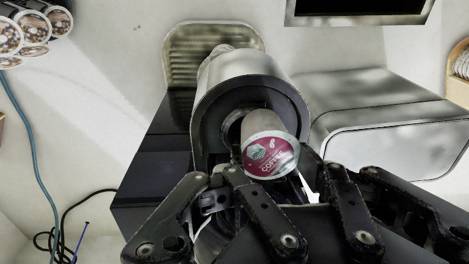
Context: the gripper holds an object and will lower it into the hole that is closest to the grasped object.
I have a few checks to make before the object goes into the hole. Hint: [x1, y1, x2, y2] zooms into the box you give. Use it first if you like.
[200, 70, 340, 210]
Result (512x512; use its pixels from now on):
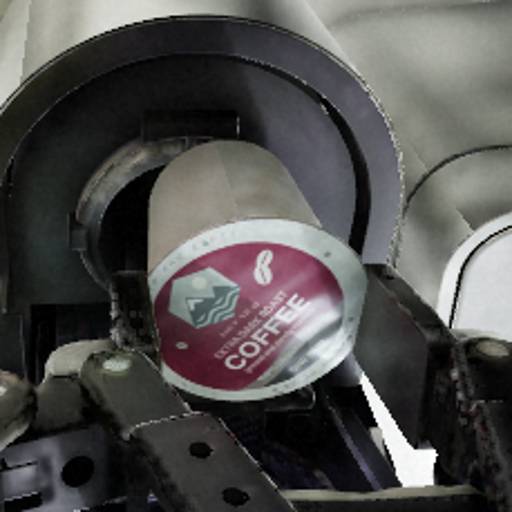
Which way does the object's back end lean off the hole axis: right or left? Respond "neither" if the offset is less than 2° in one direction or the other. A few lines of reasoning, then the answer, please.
Leading end at (221, 203)
30 mm back along its center line: (240, 274)
If it were straight, that would be at (242, 274)
The difference has a component of 1.3 px left
At about 4.49 px/mm, that's 1.3 / 4.49 = 0.3 mm
Its back end leans asin(0.3 / 30) = 1° that way, so its leading end points right
Answer: neither
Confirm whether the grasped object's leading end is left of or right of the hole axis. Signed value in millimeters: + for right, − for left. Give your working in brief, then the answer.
Leading end at (221, 203), hole at (185, 237)
Gap along the axis ≈ 1.1 mm
Pushed straight in, it lands at (220, 200)
Its miss has a component of 42.4 px right
Scale that way ≈ 3.86 px/mm
Offset = 42.4 / 3.86 = 11.0 mm
Answer: +11.0
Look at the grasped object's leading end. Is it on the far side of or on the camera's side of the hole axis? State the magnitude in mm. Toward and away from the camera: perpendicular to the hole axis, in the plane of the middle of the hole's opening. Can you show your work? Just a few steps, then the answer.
Leading end at (221, 203), hole at (185, 237)
Gap along the axis ≈ 1.1 mm
Pushed straight in, it lands at (220, 200)
Its miss has a component of 27.3 px towards the camera
Scale that way ≈ 3.15 px/mm
Offset = 27.3 / 3.15 = 8.7 mm
Answer: Camera's side, 8.7 mm
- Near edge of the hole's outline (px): (166, 164)
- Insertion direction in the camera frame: [-0.06, -0.56, 0.83]
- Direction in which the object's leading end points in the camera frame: [-0.05, -0.56, 0.83]
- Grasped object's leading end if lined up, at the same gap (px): (186, 239)
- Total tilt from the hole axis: 1°
